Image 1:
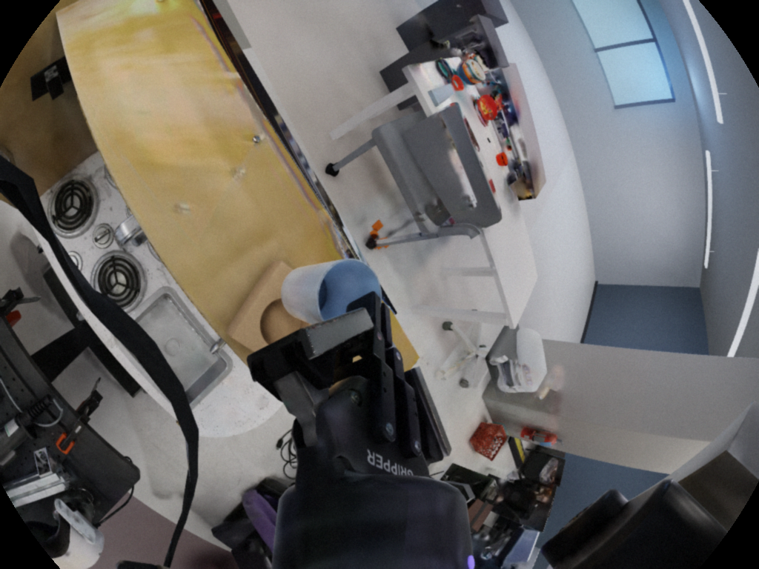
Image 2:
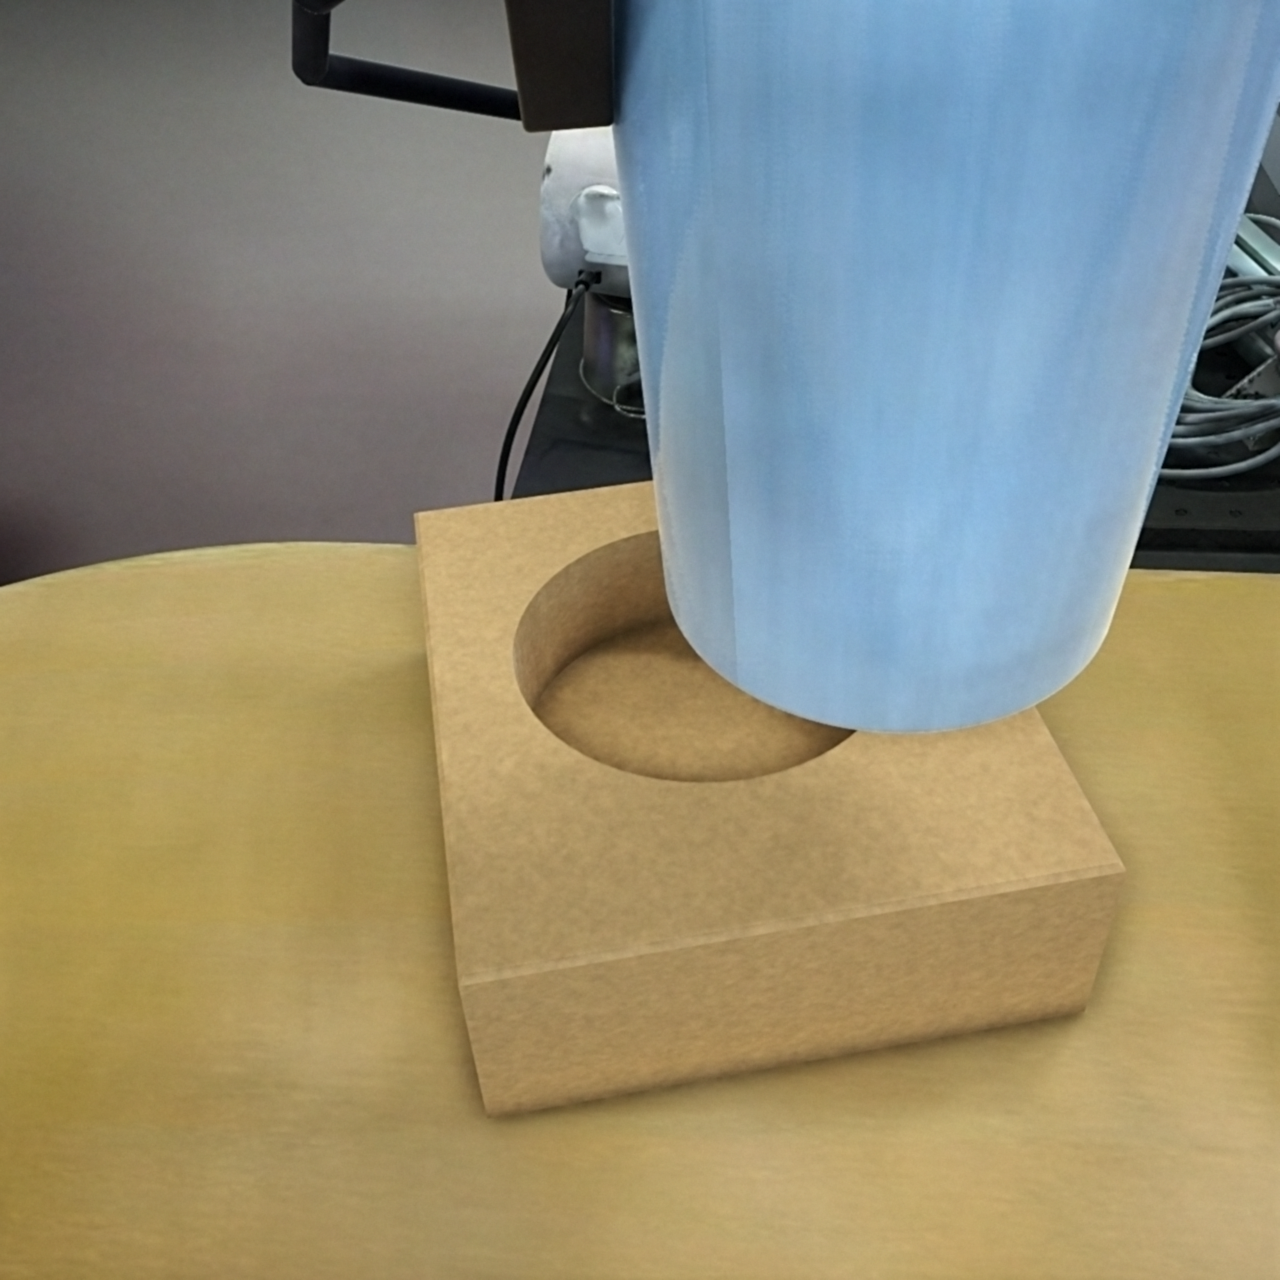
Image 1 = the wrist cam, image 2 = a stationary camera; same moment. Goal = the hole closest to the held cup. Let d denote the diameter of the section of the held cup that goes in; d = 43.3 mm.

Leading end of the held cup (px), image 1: (304, 293)
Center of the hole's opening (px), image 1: (285, 324)
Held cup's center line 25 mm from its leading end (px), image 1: (319, 294)
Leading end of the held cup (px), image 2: (884, 581)
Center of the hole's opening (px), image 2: (703, 641)
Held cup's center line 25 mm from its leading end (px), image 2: (906, 351)
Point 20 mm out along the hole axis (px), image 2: (701, 508)
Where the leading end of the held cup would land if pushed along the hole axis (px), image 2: (864, 784)
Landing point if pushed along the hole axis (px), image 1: (290, 291)
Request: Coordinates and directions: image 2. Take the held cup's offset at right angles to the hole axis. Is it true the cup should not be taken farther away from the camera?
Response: No
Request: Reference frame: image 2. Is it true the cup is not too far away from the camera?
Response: Yes
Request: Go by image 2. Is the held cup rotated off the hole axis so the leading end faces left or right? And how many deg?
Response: 0°
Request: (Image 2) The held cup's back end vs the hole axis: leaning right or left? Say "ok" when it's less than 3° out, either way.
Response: ok
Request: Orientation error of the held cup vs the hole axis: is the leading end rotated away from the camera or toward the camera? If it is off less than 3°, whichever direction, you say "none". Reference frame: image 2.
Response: none
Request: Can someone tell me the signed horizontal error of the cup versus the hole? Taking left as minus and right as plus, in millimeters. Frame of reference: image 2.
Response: +19.0 mm
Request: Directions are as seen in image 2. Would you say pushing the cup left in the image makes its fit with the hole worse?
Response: No
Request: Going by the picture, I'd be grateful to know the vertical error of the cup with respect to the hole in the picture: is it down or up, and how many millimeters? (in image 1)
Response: Up, 29.3 mm
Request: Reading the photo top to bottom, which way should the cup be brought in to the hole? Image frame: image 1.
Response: Toward the bottom
